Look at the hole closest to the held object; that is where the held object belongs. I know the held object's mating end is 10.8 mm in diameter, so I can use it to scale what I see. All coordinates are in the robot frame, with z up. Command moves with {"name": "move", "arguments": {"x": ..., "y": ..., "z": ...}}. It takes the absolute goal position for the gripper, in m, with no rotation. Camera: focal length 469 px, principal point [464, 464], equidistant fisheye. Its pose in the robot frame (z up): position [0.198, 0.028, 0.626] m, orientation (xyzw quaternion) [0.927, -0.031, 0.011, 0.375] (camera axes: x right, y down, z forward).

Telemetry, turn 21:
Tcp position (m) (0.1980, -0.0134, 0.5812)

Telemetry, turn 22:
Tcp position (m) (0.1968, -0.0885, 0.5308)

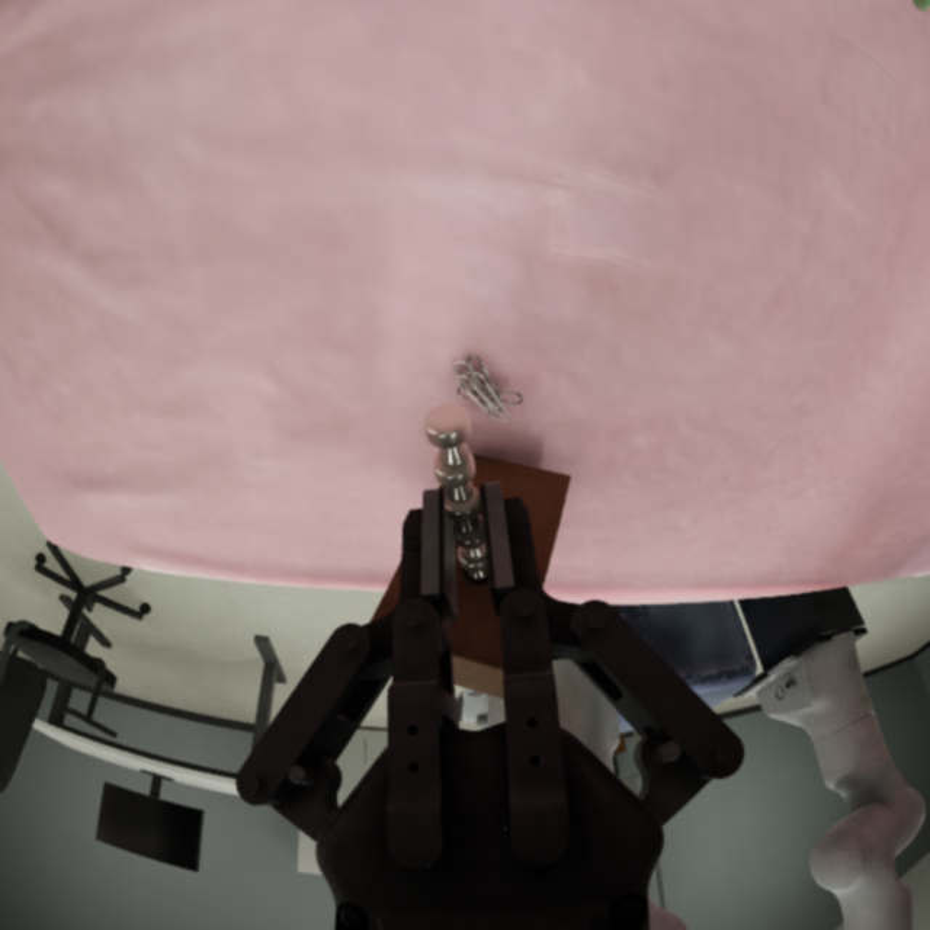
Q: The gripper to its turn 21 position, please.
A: {"name": "move", "arguments": {"x": 0.1980, "y": -0.0134, "z": 0.5812}}
